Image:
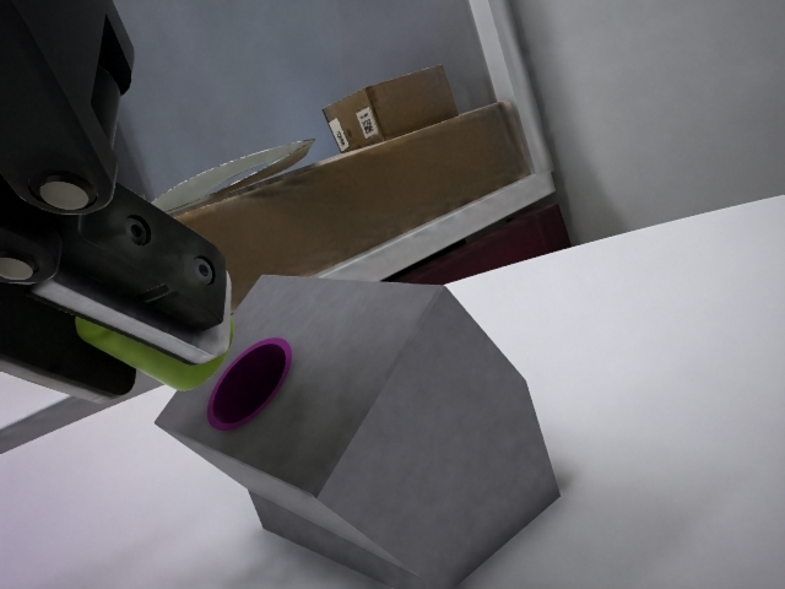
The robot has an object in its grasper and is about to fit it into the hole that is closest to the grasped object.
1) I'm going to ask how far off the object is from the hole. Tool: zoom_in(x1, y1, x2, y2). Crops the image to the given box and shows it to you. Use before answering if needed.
zoom_in(120, 300, 320, 500)
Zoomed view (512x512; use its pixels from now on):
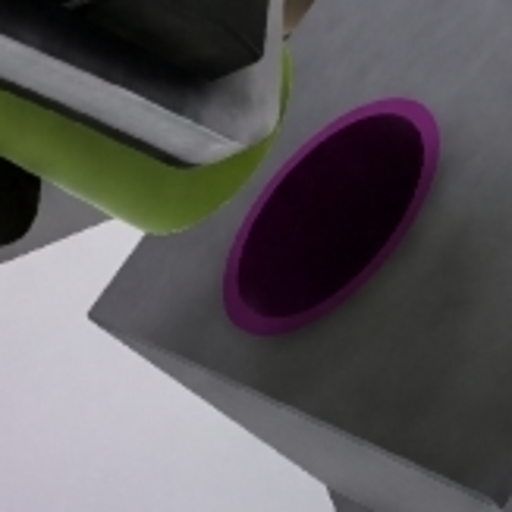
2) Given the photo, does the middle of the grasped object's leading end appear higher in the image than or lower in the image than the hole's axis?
Lower
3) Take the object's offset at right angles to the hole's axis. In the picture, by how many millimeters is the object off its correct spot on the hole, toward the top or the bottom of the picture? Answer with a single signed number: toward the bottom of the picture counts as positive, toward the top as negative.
+1.0 mm
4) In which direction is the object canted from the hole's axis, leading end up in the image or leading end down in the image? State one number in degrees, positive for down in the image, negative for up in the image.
-6.5
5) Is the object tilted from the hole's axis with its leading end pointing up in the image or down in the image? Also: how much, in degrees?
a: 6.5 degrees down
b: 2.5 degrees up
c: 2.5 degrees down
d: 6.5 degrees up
d
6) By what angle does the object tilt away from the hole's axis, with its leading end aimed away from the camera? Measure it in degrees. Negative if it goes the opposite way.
+9.3
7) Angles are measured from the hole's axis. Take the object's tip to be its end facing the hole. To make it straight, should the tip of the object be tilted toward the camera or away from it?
The tip should be tilted 9.3° toward the camera.
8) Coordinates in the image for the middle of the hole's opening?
[329, 212]
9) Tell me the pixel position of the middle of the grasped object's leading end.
[204, 125]
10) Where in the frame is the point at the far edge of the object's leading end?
[153, 86]
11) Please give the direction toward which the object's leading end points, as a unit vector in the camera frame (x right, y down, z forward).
[0.55, 0.49, 0.68]
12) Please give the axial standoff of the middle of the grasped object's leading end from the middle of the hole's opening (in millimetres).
15.0 mm
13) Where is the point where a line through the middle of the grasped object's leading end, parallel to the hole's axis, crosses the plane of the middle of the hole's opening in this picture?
[329, 227]
